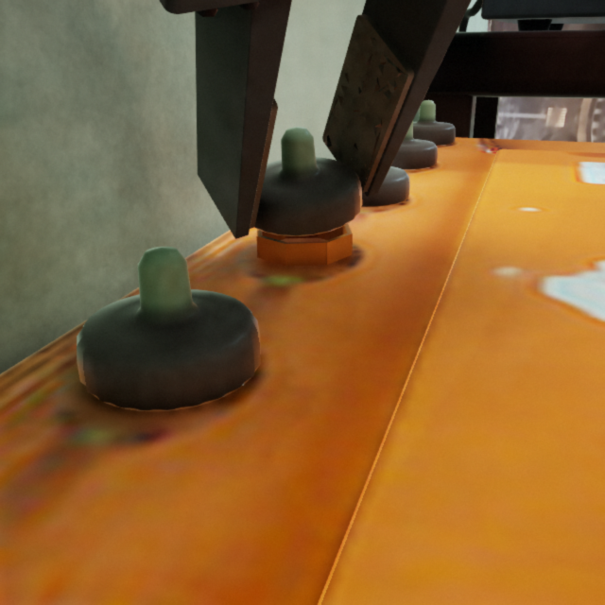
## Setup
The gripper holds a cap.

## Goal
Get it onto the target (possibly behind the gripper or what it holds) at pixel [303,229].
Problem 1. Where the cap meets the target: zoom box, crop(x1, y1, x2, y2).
crop(210, 80, 400, 270)
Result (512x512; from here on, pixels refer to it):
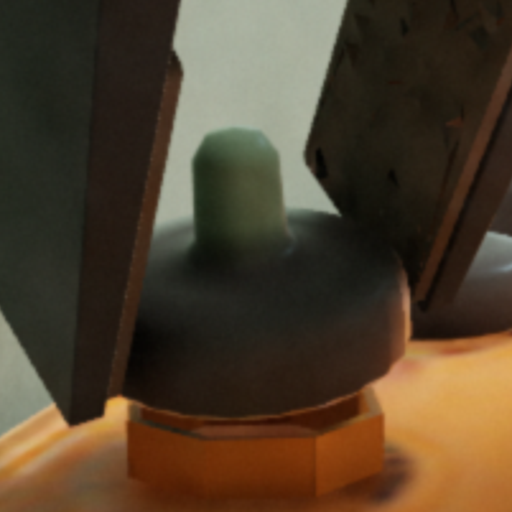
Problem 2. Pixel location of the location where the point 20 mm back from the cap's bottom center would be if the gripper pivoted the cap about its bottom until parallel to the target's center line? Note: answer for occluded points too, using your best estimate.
(246, 166)
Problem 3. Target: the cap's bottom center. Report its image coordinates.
(249, 348)
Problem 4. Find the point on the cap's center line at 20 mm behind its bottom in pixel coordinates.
(236, 175)
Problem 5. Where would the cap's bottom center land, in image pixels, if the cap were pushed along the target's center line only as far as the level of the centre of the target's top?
(249, 401)
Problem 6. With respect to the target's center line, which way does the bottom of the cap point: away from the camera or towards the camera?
Away
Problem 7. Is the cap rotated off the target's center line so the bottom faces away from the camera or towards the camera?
Away
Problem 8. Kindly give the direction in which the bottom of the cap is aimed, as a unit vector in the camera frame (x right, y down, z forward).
[0.07, 0.83, 0.55]
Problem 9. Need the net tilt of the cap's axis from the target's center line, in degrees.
11°
